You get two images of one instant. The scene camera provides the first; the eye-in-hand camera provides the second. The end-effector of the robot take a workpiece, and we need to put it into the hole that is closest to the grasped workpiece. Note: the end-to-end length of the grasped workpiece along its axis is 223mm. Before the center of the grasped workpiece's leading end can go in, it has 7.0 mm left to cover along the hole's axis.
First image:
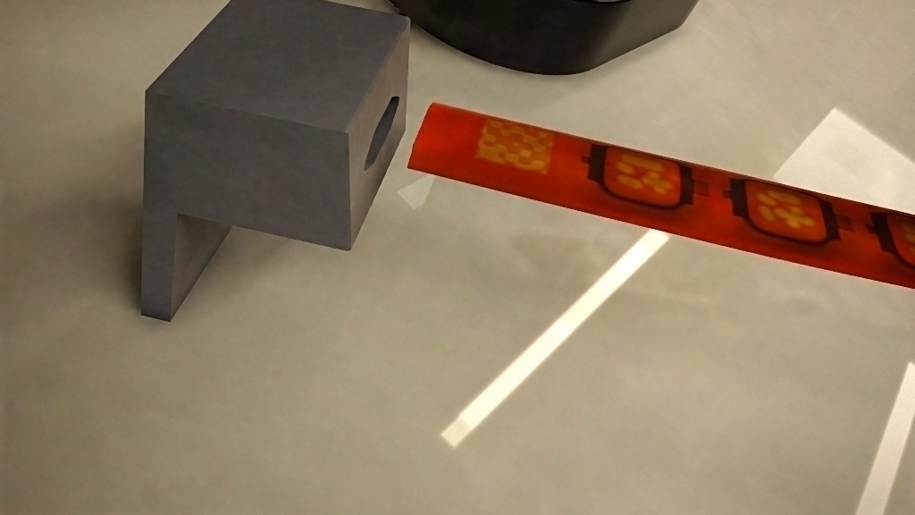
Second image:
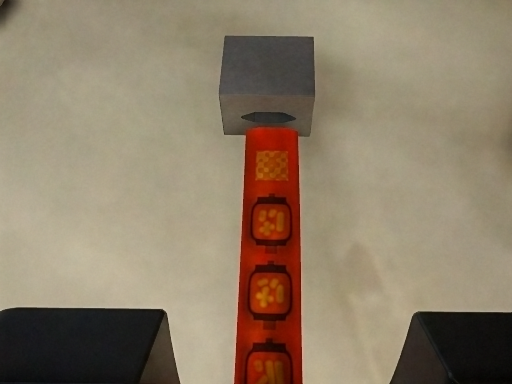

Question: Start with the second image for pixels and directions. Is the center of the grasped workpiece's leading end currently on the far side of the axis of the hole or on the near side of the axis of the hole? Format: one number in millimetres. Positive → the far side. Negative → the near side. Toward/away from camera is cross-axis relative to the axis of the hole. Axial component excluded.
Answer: -0.3
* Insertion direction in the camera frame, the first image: [-0.97, -0.22, 0.08]
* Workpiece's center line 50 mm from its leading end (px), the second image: (270,240)
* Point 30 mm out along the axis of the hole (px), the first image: (534,161)
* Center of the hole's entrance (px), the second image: (268,117)
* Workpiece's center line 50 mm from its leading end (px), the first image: (671,192)
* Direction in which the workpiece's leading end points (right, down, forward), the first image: [-0.97, -0.24, 0.03]
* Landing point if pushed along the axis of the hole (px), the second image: (272,117)
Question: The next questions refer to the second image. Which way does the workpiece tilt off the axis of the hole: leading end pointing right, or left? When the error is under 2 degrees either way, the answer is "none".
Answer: none
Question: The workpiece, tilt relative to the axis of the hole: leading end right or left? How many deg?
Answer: Left, 1 degree
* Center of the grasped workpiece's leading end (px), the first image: (419,131)
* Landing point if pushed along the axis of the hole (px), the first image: (385,124)
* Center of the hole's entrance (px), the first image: (382,130)
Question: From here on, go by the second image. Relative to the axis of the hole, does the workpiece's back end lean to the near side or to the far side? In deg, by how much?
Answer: Far side, 3 degrees
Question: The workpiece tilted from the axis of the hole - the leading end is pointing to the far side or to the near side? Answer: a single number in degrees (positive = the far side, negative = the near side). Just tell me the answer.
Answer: -3
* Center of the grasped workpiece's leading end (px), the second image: (271,130)
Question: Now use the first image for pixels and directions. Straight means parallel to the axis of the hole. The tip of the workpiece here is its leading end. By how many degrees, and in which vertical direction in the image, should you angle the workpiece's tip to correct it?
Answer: 2° down
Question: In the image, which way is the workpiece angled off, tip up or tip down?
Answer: Tip up
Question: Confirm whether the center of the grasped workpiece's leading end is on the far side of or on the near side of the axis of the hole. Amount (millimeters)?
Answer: Far side, 1.1 mm
